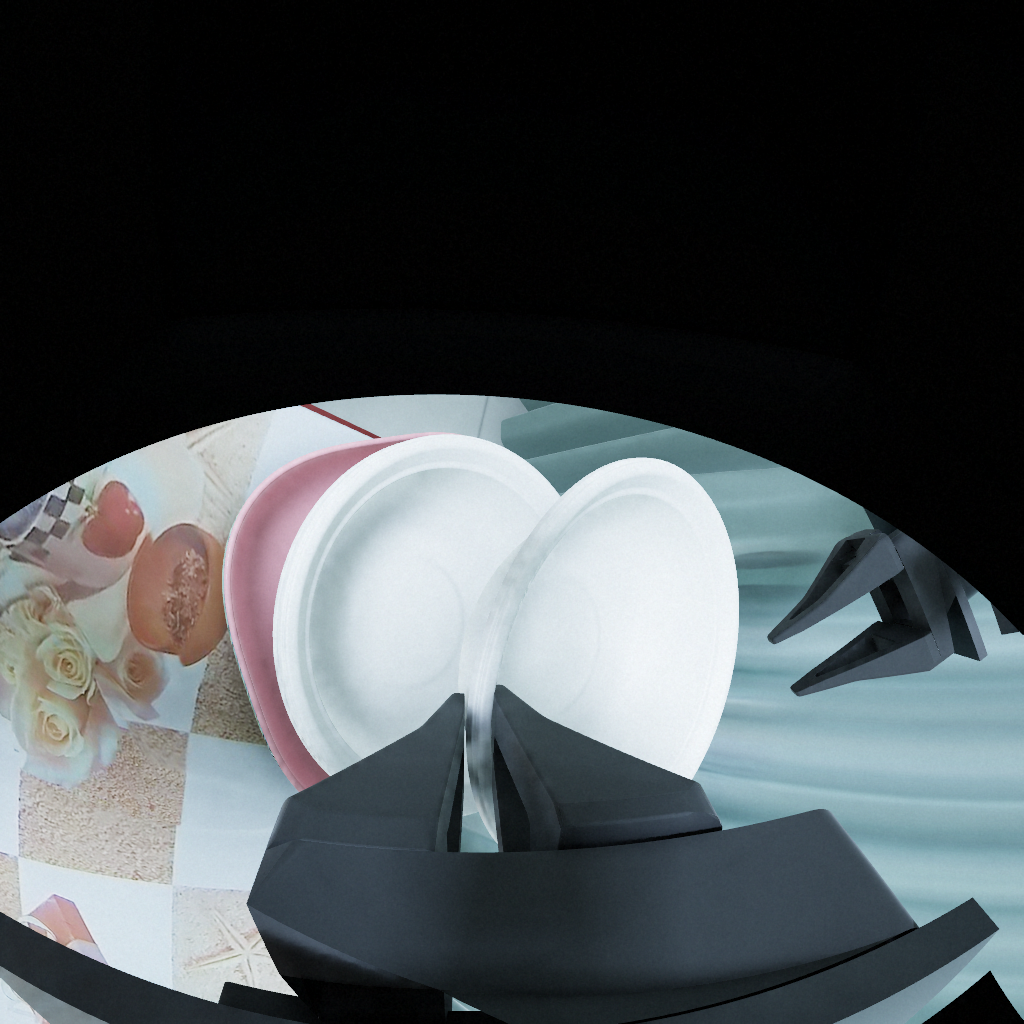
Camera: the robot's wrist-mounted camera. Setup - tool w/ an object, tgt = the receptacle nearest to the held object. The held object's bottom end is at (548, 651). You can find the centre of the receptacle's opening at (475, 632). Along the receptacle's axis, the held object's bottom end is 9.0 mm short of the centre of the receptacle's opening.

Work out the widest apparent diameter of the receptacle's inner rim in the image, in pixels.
361 px
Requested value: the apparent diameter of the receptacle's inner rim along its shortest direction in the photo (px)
290 px
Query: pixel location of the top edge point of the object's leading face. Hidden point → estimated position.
(571, 547)
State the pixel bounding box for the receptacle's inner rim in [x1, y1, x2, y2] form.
[298, 448, 592, 805]
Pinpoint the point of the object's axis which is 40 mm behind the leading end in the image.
(638, 676)
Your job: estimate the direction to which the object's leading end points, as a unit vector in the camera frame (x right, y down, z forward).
[-0.67, -0.03, 0.74]
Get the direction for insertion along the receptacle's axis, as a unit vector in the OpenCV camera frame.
[-0.68, 0.09, 0.73]
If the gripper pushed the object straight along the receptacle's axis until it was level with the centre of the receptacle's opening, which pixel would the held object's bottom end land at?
(531, 648)
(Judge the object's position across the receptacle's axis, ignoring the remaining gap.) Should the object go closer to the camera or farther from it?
Closer
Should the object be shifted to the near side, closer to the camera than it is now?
Yes
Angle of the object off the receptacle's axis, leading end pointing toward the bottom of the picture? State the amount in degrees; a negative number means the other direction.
-7
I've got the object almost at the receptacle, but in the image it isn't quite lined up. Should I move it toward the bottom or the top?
top
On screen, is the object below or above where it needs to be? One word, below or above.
below
